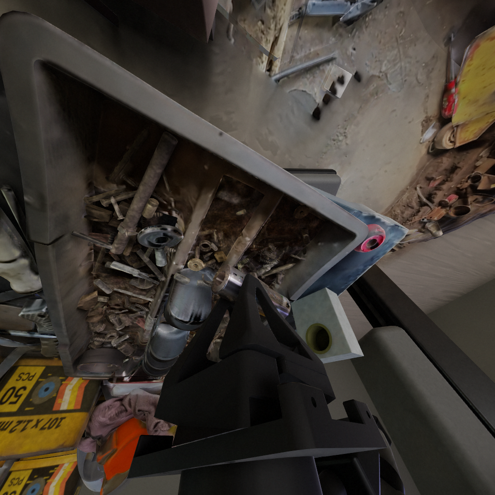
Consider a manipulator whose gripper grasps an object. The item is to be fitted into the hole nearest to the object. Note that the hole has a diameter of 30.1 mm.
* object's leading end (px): (280, 308)
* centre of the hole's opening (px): (318, 337)
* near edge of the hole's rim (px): (329, 342)
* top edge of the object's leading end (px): (284, 296)
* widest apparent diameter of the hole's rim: 26 px
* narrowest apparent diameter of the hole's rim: 21 px
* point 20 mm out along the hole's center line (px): (309, 335)
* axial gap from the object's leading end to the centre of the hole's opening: 84.4 mm
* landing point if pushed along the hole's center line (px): (321, 324)
